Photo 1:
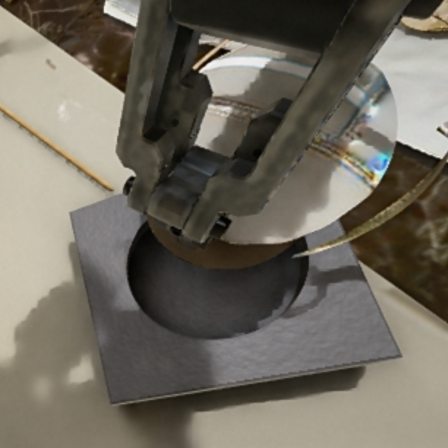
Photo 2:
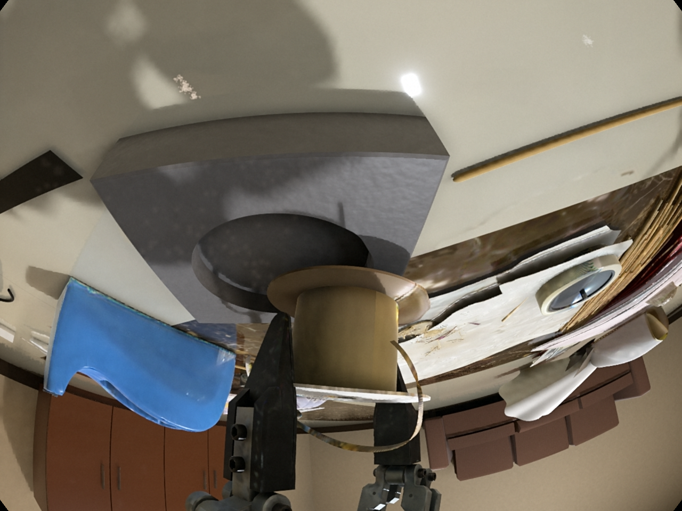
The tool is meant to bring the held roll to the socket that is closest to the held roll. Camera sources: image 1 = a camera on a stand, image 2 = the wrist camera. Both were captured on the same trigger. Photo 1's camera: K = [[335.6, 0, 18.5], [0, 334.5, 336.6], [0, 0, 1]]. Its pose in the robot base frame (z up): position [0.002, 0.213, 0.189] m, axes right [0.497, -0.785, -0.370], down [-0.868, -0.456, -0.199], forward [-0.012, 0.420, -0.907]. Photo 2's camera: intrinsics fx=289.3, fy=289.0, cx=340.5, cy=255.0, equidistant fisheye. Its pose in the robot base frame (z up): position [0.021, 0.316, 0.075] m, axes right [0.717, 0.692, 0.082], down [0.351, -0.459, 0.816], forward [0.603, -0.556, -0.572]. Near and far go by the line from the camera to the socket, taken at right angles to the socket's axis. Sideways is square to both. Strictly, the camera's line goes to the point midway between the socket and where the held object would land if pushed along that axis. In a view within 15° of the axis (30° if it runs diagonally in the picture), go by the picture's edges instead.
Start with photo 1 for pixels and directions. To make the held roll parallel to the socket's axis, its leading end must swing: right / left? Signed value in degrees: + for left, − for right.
-9
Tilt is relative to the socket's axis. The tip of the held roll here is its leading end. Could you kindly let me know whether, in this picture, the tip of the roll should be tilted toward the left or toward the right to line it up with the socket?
The tip should be tilted toward the right.
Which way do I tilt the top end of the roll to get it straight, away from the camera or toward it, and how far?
Away from the camera, 6 degrees
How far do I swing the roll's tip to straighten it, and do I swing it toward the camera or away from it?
6°, toward the camera
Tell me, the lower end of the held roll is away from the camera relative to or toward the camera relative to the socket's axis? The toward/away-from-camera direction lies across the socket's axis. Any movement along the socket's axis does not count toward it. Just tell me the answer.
away
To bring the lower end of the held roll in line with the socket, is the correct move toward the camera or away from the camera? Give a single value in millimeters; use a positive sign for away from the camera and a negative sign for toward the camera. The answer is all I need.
-32.4
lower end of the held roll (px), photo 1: [227, 192]
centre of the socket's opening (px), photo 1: [209, 261]
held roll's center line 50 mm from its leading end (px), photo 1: [275, 123]
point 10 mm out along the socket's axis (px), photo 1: [212, 252]
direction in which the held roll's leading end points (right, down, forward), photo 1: [0.27, 0.06, 0.96]
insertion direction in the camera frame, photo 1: [0.37, 0.20, 0.91]
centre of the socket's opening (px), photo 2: [283, 276]
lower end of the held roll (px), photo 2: [348, 305]
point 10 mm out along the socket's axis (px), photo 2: [282, 297]
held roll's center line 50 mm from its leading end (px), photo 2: [339, 413]
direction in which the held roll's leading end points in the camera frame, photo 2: [0.09, -0.85, 0.51]
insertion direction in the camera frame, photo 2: [-0.08, -0.82, 0.57]
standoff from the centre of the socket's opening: 8.3 mm
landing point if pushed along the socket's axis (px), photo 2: [347, 289]
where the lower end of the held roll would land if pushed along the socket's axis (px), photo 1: [224, 201]
